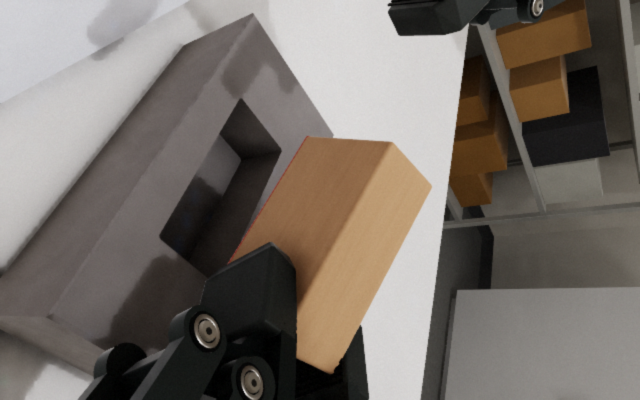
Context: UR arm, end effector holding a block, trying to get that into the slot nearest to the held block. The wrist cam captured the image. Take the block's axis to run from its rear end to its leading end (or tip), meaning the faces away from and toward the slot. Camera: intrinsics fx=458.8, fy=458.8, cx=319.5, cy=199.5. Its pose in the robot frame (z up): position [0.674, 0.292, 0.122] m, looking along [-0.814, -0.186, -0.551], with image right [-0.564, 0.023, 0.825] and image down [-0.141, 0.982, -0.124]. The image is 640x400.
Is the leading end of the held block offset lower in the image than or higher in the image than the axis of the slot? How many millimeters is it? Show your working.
Leading end at (282,228), slot at (230,186)
Gap along the axis ≈ 18.0 mm
Pushed straight in, it lands at (230,234)
Its miss has a component of 48.0 px down in the image
Scale that way ≈ 3.7 px/mm
Offset = 48.0 / 3.7 = 13.0 mm
Final answer: Lower, 13.0 mm
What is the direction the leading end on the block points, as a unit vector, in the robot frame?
[-0.28, -0.30, -0.91]
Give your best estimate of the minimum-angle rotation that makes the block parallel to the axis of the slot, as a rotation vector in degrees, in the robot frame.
[18, -17, 0]
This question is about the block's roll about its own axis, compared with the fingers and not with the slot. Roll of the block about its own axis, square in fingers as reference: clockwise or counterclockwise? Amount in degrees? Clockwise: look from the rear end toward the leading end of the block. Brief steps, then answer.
Across its leading end, its midline runs from (234,310) to (327,154)
Square in the fingers, that would run from (225,305) to (333,160)
So it's rolled about 7° counterclockwise
Final answer: Counterclockwise, 7 degrees
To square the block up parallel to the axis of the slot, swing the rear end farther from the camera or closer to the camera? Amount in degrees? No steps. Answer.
Farther, 21 degrees
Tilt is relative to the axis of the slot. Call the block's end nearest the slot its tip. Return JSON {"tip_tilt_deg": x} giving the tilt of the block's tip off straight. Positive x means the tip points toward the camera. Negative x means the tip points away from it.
{"tip_tilt_deg": -21}
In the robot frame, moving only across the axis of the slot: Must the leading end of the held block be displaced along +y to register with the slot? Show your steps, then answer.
Move down in the image ≈ -13.0 mm, along [-0.23, 0.97, 0.00]
Move farther from the camera ≈ 3.1 mm, along [-0.97, -0.23, 0.00]
y: -13.0 × 0.97 + 3.1 × -0.23 = -13.3 mm
Final answer: No
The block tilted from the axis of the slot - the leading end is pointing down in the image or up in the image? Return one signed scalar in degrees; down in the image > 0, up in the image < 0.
-13
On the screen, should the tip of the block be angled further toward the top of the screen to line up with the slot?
No
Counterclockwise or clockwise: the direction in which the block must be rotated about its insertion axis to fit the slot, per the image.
clockwise
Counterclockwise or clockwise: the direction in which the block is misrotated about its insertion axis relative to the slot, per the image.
counterclockwise
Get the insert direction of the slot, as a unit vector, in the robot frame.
[0.00, 0.00, -1.00]
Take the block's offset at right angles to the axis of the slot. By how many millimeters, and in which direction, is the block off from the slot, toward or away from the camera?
3.1 mm toward the camera
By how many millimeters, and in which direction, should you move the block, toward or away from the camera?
3.1 mm away from the camera
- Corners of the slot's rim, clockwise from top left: (240,96), (282,150), (219,287), (157,237)
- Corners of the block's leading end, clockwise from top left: (306,134), (346,172), (259,323), (206,296)
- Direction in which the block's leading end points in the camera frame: [-0.60, -0.15, 0.79]
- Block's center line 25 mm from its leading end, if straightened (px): (373,218)
